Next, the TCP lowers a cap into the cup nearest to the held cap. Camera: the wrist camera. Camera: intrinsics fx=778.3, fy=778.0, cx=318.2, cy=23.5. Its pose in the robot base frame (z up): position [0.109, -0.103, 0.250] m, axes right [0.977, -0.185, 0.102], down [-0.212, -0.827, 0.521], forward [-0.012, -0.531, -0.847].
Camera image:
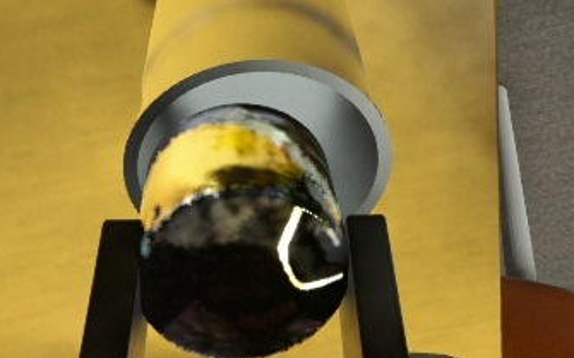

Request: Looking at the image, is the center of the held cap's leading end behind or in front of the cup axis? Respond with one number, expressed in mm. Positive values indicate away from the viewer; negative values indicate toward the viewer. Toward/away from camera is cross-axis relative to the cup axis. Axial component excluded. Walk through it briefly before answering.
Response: Leading end at [238, 182], cup at [259, 167]
Gap along the axis ≈ 7.7 mm
Pushed straight in, it lands at [237, 157]
Its miss has a component of 11.2 px toward the viewer
Scale that way ≈ 3.53 px/mm
Offset = 11.2 / 3.53 = 3.2 mm
=> -3.2
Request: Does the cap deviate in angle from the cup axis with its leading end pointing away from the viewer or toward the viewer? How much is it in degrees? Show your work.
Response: If it were straight, the cap would be seen about 43° from end-on
It's seen about 34° from end-on
Its back end leans 43 - 34 = 9° toward the viewer, so its leading end points away from the viewer
=> 9 deg away
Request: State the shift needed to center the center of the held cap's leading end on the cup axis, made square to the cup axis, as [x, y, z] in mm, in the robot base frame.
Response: [3.9, -4.0, 0.0]
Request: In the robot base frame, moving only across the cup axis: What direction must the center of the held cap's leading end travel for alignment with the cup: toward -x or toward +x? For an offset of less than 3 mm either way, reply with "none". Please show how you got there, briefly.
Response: Move to the right ≈ 4.6 mm, along [0.98, -0.20, 0.00]
Move away from the viewer ≈ 3.2 mm, along [-0.20, -0.98, 0.00]
x: 4.6 × 0.98 + 3.2 × -0.2 = 3.9 mm
=> +x
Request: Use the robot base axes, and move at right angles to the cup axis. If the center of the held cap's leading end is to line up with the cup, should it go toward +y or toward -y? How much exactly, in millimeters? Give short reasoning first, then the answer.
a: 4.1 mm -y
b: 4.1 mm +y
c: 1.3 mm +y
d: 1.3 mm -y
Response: Move to the right ≈ 4.6 mm, along [0.98, -0.20, 0.00]
Move away from the viewer ≈ 3.2 mm, along [-0.20, -0.98, 0.00]
y: 4.6 × -0.2 + 3.2 × -0.98 = -4.1 mm
=> a
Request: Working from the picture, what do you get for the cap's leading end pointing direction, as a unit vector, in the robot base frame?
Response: [-0.06, -0.14, -0.99]
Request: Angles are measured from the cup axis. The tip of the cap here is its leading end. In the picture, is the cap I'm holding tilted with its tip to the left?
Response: Yes
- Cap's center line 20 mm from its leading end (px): [242, 245]
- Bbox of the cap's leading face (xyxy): [145, 101, 328, 256]
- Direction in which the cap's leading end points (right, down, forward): [-0.13, -0.39, 0.91]
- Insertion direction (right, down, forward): [-0.10, -0.52, 0.85]
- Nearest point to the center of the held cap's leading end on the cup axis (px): [261, 192]
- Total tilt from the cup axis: 9 deg
